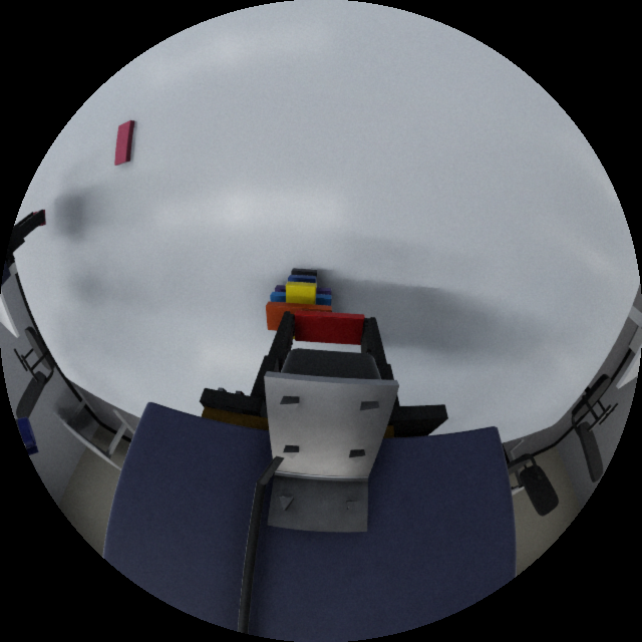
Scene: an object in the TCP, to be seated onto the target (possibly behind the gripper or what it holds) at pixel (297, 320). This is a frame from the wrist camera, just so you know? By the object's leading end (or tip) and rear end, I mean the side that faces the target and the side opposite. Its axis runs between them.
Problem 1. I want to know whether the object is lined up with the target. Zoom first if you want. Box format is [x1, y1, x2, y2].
[160, 200, 410, 450]
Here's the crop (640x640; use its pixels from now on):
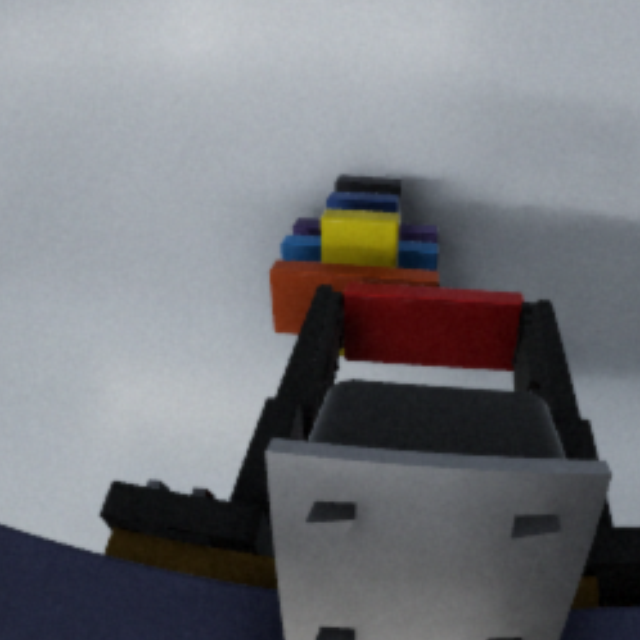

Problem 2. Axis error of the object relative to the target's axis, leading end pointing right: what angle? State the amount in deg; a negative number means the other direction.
0.5

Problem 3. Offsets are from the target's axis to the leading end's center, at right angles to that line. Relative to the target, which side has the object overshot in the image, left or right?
Right

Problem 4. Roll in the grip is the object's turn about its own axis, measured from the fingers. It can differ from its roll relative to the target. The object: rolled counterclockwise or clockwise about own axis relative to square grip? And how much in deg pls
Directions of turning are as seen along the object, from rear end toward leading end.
counterclockwise, 0.5°

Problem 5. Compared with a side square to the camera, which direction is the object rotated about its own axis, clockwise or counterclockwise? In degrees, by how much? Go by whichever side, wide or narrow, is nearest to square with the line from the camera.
clockwise, 1.3°

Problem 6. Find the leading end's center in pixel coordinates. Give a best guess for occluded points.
(432, 320)

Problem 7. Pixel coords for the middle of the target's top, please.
(352, 309)

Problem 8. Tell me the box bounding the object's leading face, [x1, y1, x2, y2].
[346, 280, 523, 357]

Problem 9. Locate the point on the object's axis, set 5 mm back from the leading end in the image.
(432, 331)

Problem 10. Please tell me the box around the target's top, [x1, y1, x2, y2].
[267, 269, 440, 347]

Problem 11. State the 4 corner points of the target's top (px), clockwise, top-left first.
(267, 269), (440, 282), (433, 347), (272, 334)

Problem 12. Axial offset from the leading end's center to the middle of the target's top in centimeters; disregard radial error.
0.30 cm

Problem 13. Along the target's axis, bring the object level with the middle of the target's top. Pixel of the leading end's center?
(432, 313)

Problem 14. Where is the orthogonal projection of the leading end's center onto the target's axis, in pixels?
(350, 315)
